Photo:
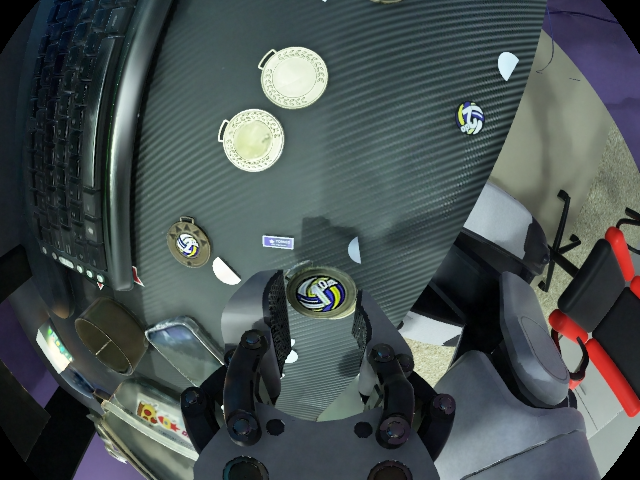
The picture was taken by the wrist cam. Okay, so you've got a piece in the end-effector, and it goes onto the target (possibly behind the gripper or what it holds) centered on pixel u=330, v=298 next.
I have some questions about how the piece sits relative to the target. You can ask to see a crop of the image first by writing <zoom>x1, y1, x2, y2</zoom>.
<zoom>180, 110, 420, 350</zoom>
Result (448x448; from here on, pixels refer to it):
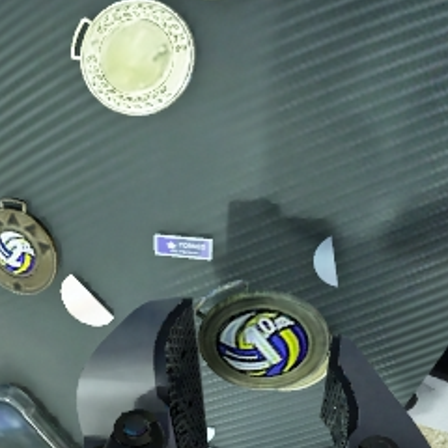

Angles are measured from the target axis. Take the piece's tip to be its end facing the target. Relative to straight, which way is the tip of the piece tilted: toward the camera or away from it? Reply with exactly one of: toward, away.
toward

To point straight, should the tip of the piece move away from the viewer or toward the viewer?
away
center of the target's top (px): x=280, y=352
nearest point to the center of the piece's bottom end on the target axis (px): x=279, y=408
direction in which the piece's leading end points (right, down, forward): [0.03, -0.50, 0.86]
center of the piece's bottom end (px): x=259, y=337
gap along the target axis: 30.4 mm

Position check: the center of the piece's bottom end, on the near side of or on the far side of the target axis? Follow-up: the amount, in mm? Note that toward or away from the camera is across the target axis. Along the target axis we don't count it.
29.5 mm to the near side

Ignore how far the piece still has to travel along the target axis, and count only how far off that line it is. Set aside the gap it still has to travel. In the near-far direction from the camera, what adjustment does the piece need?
Move it farther from the camera.
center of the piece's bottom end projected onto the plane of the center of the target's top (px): x=263, y=285
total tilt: 4.8 degrees
